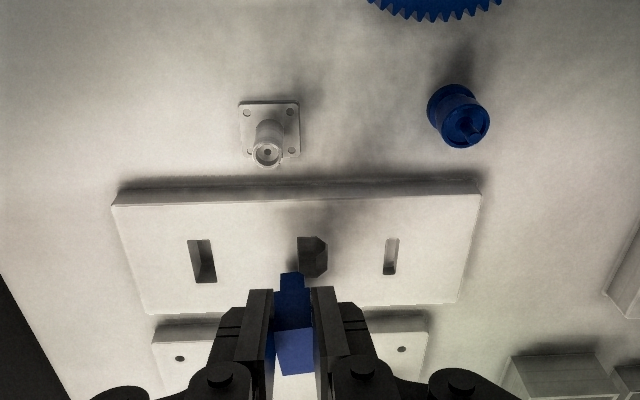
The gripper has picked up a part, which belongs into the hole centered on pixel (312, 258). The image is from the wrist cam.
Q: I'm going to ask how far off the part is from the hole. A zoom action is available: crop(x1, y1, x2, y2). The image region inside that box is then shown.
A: crop(230, 210, 400, 380)
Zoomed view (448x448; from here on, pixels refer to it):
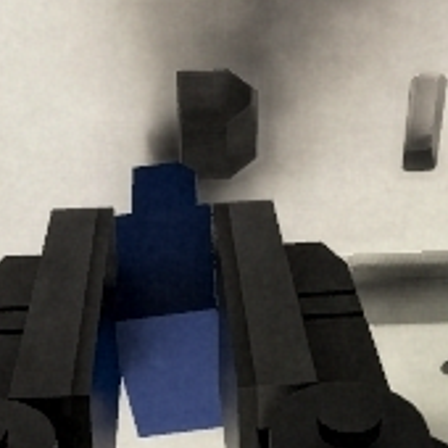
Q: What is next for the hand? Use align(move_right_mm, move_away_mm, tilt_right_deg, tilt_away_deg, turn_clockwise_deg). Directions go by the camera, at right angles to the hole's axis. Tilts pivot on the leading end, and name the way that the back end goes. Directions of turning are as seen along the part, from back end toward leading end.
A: align(6.1, -11.1, -1, 0, 0)
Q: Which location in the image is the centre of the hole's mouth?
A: [217, 126]
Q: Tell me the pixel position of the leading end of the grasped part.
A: [172, 209]
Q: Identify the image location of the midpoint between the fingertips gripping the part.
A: [167, 312]
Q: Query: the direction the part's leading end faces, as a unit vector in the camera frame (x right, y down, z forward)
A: [-0.06, -0.56, 0.83]
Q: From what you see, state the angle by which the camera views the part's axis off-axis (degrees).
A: 45
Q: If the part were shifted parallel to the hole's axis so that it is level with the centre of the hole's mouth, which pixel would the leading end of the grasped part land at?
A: [172, 190]
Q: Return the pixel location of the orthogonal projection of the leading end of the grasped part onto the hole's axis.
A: [218, 144]
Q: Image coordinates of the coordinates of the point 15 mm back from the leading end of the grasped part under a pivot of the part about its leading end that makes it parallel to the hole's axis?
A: [172, 298]
